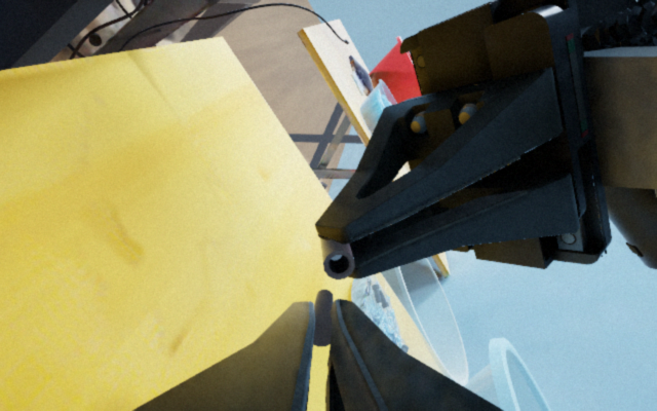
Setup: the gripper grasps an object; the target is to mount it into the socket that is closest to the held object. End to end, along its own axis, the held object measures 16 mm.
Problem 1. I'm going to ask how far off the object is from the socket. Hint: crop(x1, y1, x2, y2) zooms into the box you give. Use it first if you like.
crop(260, 230, 390, 360)
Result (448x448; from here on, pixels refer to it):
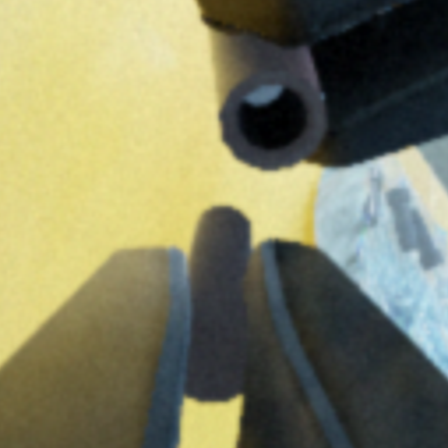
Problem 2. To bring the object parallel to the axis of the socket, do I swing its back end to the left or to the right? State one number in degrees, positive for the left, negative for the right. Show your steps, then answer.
Leading end at x=223, y=230
10 mm back along its center line: x=215, y=309
If it were straight, that would be at x=228, y=298
The difference has a component of 13.8 px to the left
At about 14.0 px/mm, that's 13.8 / 14.0 = 1.0 mm
Its back end leans asin(1.0 / 10) = 6° that way, so its leading end points to the right
Answer: -6
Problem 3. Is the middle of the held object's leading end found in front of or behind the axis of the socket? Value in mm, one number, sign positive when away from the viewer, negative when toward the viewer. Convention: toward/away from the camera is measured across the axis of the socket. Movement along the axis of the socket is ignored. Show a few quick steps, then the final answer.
Leading end at x=223, y=230, socket at x=273, y=121
Gap along the axis ≈ 1.4 mm
Pushed straight in, it lands at x=222, y=221
Its miss has a component of 93.7 px away from the viewer
Scale that way ≈ 11.74 px/mm
Offset = 93.7 / 11.74 = 8.0 mm
Answer: 8.0
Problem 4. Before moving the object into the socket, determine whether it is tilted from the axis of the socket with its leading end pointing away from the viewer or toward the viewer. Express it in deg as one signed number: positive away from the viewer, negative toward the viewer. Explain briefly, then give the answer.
Leading end at x=223, y=230
10 mm back along its center line: x=215, y=309
If it were straight, that would be at x=228, y=298
The difference has a component of 10.3 px away from the viewer
At about 12.58 px/mm, that's 10.3 / 12.58 = 0.8 mm
Its back end leans asin(0.8 / 10) = 5° that way, so its leading end points toward the viewer
Answer: -5
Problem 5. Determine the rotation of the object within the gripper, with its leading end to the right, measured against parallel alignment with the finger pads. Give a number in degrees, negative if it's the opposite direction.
3
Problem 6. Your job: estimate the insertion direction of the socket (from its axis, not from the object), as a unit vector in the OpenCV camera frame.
[-0.04, -0.26, 0.96]
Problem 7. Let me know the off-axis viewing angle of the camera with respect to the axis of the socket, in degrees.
24
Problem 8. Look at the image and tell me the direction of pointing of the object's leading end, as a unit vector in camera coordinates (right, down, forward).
[0.05, -0.35, 0.94]
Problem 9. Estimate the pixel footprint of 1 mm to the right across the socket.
12.8
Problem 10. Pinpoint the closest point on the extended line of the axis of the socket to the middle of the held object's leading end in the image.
x=274, y=128
